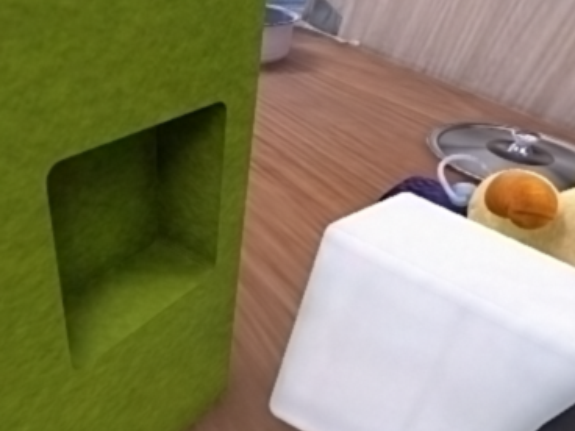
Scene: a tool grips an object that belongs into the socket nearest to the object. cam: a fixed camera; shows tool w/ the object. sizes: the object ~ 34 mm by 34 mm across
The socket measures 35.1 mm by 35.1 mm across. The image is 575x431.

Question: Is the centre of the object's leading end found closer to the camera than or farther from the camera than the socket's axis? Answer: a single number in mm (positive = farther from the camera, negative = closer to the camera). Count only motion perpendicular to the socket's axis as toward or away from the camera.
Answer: +21.9
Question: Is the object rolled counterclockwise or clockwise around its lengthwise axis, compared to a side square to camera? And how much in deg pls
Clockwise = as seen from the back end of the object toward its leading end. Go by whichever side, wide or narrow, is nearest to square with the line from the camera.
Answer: Counterclockwise, 26°
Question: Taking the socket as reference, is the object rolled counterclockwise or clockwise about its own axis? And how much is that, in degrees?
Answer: Clockwise, 13°
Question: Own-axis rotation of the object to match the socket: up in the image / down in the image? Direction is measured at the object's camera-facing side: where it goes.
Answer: Down
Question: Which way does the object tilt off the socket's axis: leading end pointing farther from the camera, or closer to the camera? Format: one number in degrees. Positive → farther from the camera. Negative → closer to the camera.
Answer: 0
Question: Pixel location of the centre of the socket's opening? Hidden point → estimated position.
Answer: [152, 233]
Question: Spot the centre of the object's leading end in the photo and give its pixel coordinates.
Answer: [337, 292]
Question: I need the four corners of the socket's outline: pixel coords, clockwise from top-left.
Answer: [43, 166], [227, 98], [215, 272], [72, 375]
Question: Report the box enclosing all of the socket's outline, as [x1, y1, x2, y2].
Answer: [43, 98, 227, 375]
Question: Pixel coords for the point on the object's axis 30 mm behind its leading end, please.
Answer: [521, 384]
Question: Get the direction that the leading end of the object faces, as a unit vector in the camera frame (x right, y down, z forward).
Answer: [-0.79, -0.40, 0.47]
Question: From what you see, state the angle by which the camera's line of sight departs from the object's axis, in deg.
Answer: 75°
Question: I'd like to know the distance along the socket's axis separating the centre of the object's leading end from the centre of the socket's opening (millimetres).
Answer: 24.4 mm
